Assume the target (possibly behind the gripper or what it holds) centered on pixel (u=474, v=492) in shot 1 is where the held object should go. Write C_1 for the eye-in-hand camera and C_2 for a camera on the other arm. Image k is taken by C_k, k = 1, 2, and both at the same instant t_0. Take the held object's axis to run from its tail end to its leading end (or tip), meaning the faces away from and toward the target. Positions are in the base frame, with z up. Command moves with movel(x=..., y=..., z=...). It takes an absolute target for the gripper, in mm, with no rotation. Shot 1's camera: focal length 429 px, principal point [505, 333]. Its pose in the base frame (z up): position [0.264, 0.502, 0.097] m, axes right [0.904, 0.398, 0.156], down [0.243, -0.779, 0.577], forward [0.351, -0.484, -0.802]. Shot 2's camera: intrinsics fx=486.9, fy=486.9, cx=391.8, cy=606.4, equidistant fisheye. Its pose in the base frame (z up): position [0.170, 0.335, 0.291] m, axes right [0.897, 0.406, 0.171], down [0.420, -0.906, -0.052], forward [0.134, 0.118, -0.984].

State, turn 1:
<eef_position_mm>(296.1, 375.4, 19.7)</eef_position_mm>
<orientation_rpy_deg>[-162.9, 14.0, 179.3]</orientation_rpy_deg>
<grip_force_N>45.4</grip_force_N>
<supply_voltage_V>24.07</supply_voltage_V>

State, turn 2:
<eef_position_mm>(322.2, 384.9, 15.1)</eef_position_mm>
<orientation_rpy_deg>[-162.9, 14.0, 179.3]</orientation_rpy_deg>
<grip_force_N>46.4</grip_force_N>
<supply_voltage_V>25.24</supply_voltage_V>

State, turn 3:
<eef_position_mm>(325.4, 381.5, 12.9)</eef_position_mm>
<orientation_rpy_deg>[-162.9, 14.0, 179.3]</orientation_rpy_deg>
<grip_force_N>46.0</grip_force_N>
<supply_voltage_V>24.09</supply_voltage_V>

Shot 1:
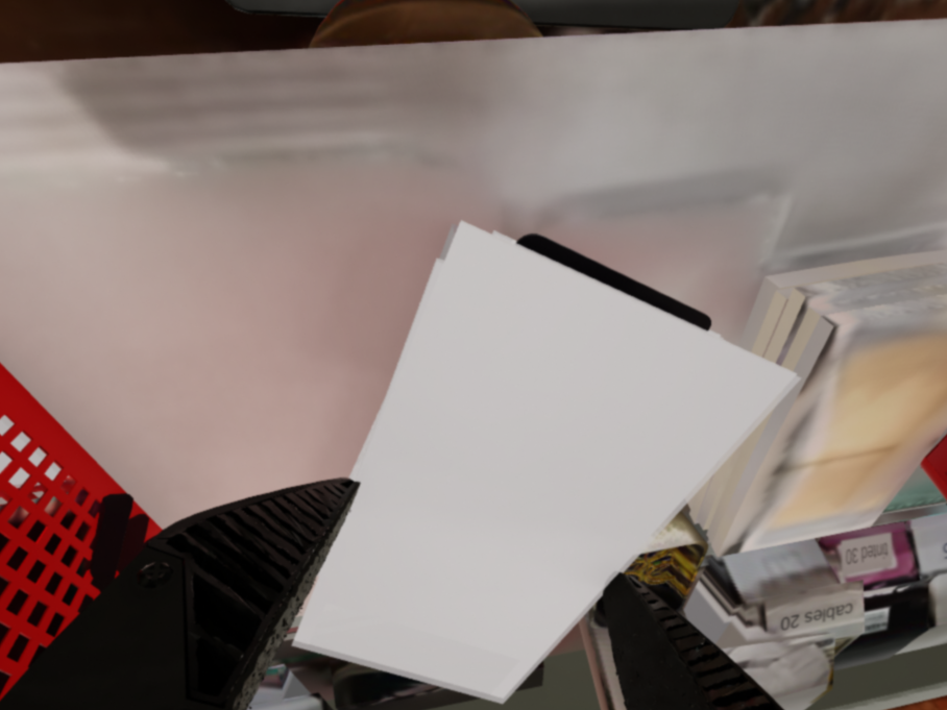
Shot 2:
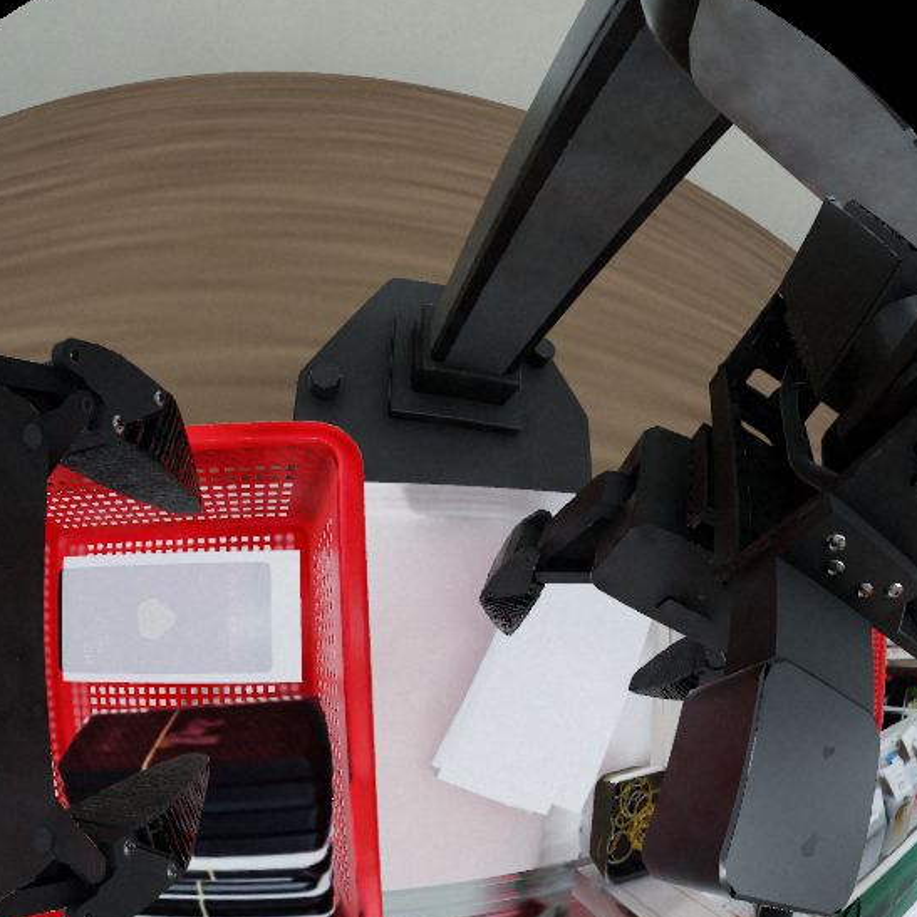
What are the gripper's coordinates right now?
(325.4, 381.5, 12.9)

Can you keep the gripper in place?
movel(x=325.4, y=381.5, z=12.9)

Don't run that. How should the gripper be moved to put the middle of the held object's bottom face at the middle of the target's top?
movel(x=329.2, y=366.2, z=-13.9)

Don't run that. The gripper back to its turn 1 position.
movel(x=296.1, y=375.4, z=19.7)
